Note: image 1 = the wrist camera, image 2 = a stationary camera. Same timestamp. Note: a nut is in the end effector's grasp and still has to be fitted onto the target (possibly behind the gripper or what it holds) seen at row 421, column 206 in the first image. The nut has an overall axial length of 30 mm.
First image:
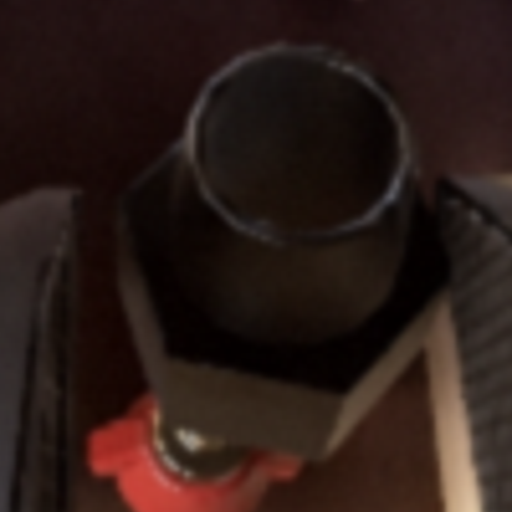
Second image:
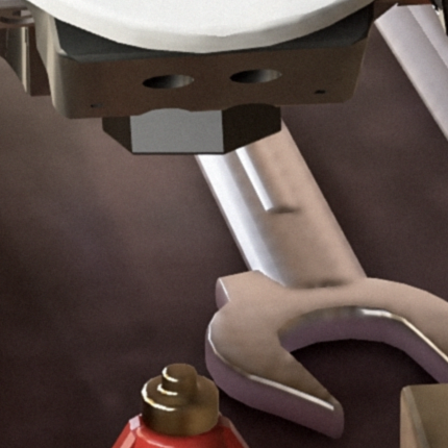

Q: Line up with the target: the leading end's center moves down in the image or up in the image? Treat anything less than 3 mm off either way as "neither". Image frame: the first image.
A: neither
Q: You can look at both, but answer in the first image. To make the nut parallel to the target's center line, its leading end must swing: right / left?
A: Left
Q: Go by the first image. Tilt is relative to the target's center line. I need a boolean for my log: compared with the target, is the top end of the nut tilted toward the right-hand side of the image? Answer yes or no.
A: no
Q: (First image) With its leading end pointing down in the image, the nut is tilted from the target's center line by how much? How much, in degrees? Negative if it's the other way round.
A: 7.0
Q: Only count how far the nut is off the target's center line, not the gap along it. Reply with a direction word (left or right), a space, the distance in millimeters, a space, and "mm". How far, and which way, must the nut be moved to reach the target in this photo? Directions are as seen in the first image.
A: left 2 mm
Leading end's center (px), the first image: [268, 318]
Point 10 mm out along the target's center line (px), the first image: [214, 401]
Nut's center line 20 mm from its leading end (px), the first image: [289, 209]
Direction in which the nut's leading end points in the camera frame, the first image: [-0.04, 0.51, 0.86]
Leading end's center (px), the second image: [191, 132]
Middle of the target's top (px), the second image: [179, 369]
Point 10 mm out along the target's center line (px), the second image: [178, 305]
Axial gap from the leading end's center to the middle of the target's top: 36 mm
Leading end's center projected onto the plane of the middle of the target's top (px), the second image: [194, 364]
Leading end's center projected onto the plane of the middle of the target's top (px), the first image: [228, 407]
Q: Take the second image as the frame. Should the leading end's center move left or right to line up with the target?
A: Left
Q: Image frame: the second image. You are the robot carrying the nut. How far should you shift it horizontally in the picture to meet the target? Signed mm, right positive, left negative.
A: -2 mm
